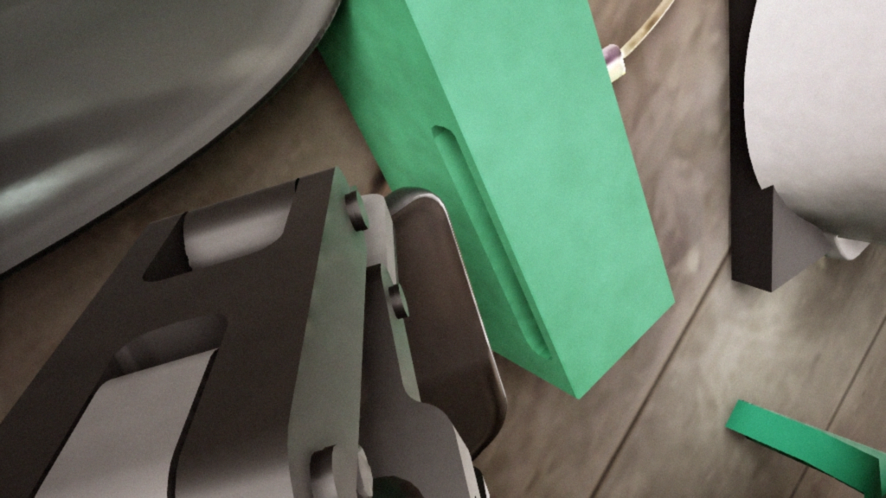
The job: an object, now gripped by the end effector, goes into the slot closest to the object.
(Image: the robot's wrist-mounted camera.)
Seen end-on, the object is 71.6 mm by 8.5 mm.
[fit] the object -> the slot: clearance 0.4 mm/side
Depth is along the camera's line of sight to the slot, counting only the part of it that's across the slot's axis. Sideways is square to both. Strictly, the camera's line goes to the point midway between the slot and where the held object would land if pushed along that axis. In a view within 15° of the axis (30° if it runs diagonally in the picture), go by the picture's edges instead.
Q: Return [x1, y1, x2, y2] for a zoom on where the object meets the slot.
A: [210, 8, 700, 498]
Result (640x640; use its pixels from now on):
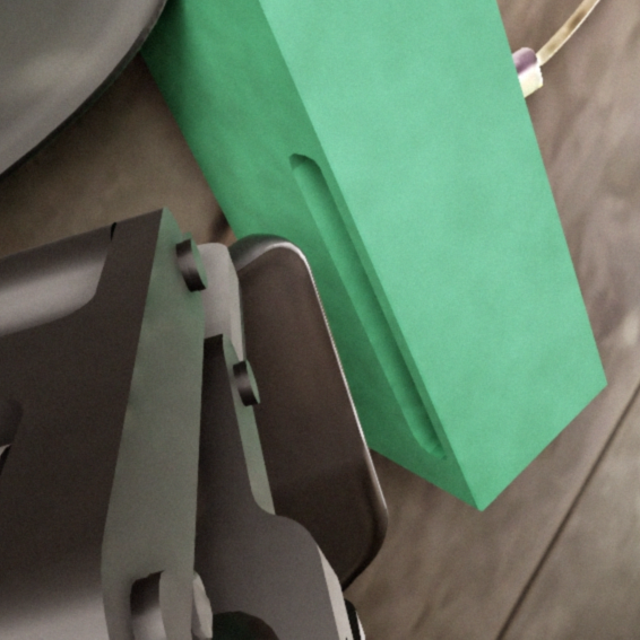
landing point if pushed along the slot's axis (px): (385, 347)
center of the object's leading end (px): (340, 388)
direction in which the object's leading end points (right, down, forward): [0.66, -0.52, 0.54]
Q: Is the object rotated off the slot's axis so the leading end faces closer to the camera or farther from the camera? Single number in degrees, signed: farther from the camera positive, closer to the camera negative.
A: 13
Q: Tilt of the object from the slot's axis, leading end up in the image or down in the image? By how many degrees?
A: 0°
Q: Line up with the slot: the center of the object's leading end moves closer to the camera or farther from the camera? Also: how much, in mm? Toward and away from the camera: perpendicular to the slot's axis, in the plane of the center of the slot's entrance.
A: 4 mm closer
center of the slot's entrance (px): (373, 321)
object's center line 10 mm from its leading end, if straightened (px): (300, 422)
